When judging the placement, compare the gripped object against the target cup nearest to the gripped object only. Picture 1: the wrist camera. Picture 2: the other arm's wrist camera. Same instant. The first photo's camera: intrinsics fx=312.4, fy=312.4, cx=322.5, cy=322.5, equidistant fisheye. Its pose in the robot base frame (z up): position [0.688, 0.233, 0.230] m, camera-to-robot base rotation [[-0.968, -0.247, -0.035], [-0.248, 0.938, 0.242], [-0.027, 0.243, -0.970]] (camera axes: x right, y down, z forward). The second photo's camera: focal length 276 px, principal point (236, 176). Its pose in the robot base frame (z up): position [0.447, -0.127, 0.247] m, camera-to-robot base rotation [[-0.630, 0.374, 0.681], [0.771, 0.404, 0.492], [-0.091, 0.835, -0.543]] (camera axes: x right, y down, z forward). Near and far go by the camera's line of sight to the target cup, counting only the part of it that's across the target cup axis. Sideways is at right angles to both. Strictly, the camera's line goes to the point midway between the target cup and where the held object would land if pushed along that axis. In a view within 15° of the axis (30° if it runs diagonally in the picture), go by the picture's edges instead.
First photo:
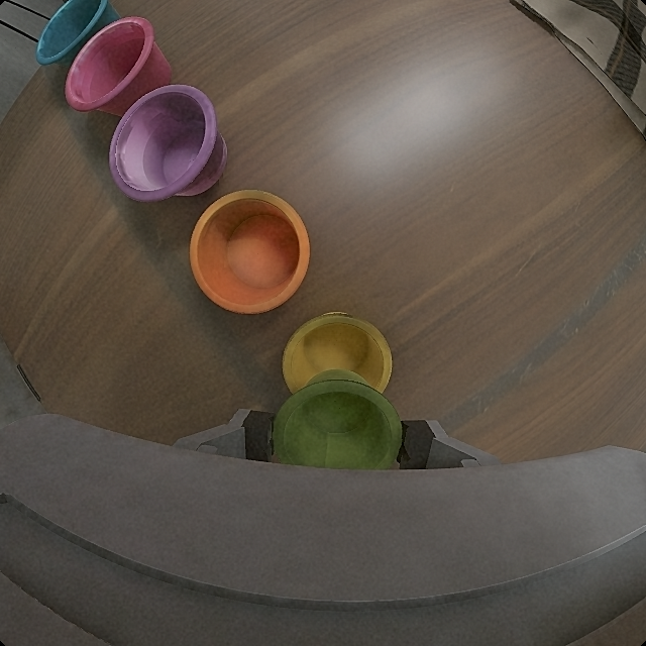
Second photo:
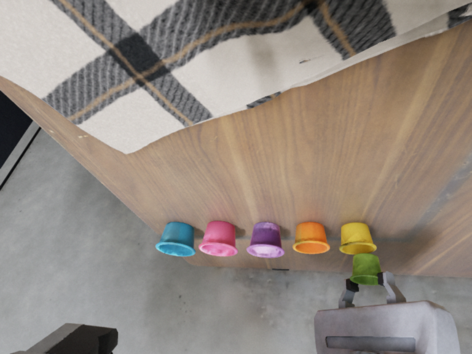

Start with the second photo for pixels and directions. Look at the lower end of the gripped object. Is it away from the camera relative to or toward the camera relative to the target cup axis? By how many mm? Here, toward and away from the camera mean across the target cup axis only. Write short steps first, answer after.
The second photo: leading end at (365, 257), target cup at (357, 249)
The first photo: leading end at (337, 403), target cup at (337, 368)
Let g be the gap along the axis, d the offset away from the second photo's camera, and s the offset to the right in the second photo
s ≈ 10.0 mm
In the second photo it looks 12.3 mm out along the axis: 0.95 g + 0.32 d = 12.3
In the first photo it looks -0.7 mm across the axis (right is positive): -0.71 d + 0.71 s = -0.7
Solving: g = 9.2 mm, d = 11.0 mm
Answer: away, 11.0 mm
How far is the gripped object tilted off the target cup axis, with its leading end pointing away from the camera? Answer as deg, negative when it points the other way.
3
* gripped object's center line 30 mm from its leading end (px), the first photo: (337, 432)
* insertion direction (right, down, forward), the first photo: [0.03, -0.24, 0.97]
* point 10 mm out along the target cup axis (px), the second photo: (358, 255)
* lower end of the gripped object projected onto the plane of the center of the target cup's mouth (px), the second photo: (364, 251)
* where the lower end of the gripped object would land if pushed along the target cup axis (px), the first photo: (337, 394)
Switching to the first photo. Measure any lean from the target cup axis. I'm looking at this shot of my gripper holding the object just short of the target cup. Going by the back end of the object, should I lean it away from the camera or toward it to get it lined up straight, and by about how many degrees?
Away from the camera, 5°
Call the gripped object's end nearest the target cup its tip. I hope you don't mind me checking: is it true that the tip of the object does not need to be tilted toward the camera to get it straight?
No
